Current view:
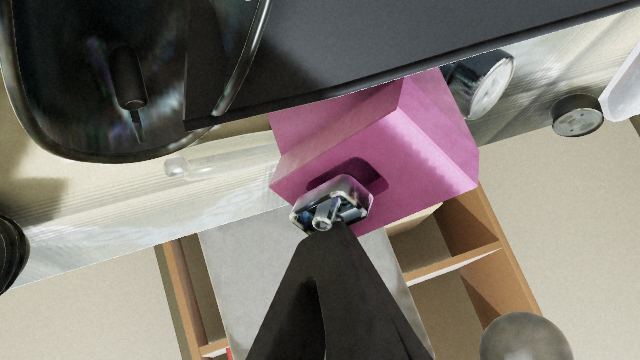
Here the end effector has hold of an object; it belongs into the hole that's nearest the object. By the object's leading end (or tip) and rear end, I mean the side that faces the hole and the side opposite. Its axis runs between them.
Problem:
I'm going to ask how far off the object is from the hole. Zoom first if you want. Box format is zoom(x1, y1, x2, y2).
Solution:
zoom(270, 90, 450, 270)
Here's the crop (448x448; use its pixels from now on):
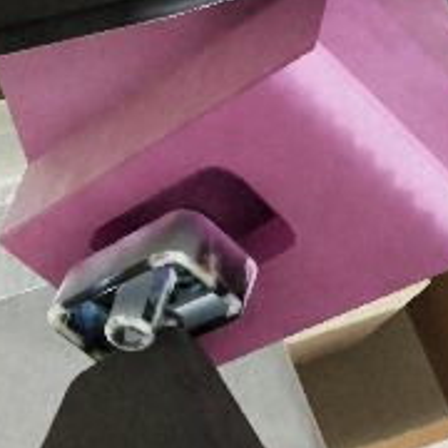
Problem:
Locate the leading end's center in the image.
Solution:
[159, 265]
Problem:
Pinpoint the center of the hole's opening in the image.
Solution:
[190, 241]
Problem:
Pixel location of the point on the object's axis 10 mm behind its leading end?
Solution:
[138, 346]
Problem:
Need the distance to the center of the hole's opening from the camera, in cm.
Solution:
11.9 cm
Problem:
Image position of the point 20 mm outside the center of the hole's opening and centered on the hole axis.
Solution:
[142, 408]
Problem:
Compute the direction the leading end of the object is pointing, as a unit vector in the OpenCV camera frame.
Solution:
[0.22, -0.73, 0.65]
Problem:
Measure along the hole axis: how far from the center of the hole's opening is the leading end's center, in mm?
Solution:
2 mm
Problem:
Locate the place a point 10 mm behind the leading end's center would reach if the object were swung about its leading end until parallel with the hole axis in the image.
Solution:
[135, 345]
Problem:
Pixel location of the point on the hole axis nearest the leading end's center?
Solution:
[186, 255]
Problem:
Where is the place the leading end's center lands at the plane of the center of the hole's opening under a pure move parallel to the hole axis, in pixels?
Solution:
[164, 250]
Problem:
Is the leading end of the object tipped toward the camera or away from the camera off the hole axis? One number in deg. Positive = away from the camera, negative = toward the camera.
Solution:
0
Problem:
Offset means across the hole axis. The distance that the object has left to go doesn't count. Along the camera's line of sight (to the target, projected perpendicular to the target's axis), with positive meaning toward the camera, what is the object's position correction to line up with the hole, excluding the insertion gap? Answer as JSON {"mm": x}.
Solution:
{"mm": 3}
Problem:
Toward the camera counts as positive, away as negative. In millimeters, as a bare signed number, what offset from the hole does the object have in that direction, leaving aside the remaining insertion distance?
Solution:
-3
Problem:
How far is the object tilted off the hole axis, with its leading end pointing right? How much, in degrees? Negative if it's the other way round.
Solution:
-1
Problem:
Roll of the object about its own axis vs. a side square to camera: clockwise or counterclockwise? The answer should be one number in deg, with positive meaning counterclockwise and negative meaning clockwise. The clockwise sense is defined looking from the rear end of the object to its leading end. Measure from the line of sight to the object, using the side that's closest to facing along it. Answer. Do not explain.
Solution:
-35
